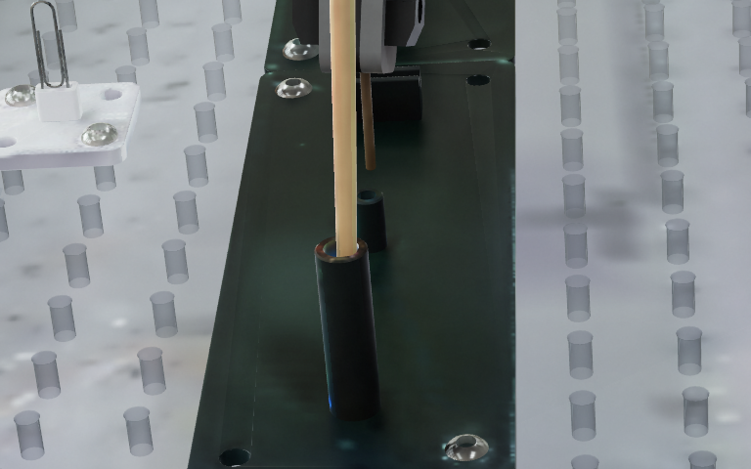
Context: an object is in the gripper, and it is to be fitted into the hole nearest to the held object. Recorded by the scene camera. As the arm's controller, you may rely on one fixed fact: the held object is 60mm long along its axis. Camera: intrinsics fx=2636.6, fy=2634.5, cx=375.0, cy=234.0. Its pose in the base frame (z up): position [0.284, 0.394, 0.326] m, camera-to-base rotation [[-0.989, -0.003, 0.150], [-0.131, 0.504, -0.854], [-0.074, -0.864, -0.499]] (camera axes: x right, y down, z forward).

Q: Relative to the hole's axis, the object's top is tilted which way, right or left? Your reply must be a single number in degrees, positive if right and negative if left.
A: 1

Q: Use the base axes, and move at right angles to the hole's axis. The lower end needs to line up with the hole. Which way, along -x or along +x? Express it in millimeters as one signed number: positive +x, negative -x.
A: 0

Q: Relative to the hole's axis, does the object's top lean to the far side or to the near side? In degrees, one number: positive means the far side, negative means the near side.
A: 0

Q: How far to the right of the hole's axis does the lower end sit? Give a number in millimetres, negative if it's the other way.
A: 2

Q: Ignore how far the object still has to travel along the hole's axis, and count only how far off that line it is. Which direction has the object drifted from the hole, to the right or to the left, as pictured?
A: It has drifted to the right.

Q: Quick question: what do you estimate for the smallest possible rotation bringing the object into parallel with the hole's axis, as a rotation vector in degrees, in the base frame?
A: [0, 1, 0]

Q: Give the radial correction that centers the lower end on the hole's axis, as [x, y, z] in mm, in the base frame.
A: [0.1, 8.1, 0.0]

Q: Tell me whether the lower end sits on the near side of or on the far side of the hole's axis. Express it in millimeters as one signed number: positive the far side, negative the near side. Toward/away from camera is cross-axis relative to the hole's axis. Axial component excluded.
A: 8

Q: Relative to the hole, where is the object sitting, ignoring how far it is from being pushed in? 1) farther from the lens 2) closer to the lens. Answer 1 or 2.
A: 1

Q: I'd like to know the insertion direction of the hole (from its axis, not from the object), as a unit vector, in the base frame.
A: [0.00, 0.00, -1.00]

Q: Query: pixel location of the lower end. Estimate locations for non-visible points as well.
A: (370, 168)

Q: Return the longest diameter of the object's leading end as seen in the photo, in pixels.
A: 10 px

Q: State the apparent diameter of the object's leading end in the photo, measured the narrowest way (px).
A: 5 px

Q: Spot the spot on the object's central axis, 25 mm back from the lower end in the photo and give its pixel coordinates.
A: (365, 76)

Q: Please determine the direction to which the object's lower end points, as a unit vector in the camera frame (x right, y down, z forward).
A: [0.05, 0.86, 0.50]

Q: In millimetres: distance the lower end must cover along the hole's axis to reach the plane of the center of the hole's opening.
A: 3 mm

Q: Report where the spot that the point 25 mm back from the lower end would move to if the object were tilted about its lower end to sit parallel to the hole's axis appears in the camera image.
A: (363, 76)

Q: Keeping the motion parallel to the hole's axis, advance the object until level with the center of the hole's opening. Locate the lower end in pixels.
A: (371, 178)
